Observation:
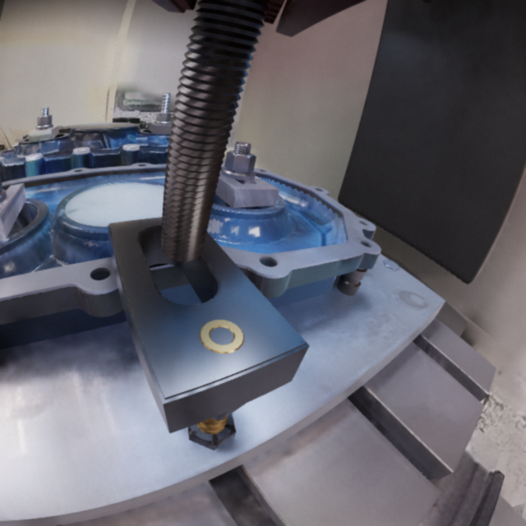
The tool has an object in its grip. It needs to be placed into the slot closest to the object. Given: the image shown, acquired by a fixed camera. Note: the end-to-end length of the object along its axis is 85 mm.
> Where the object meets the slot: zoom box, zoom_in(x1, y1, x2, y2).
zoom_in(40, 100, 320, 380)
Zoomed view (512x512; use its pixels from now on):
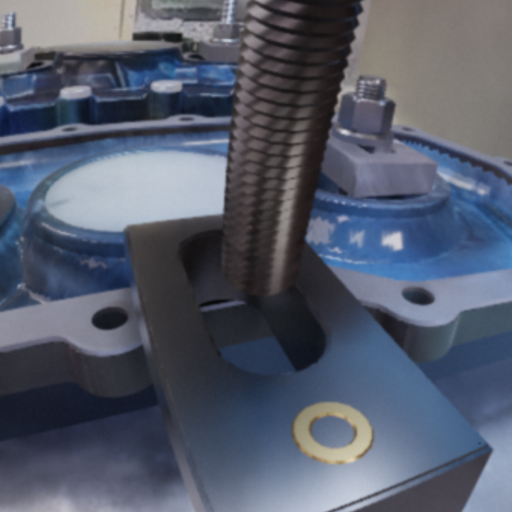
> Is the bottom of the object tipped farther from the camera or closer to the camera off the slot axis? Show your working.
If it were straight, the object would be seen about 60° from end-on
It's seen about 43° from end-on
Its upper end leans 60 - 43 = 17° closer to the camera, so its bottom points farther from the camera
Final answer: Farther
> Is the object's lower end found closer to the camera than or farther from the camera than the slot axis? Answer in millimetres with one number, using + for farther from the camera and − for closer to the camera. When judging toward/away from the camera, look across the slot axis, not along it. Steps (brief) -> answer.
Bottom at (260, 265), slot at (244, 288)
Gap along the axis ≈ 4.5 mm
Pushed straight in, it lands at (259, 285)
Its miss has a component of 3.7 px farther from the camera
Scale that way ≈ 2.81 px/mm
Offset = 3.7 / 2.81 = 1.3 mm
Final answer: +1.3
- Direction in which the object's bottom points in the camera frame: [-0.30, 0.63, 0.72]
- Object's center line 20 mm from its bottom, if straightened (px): (267, 162)
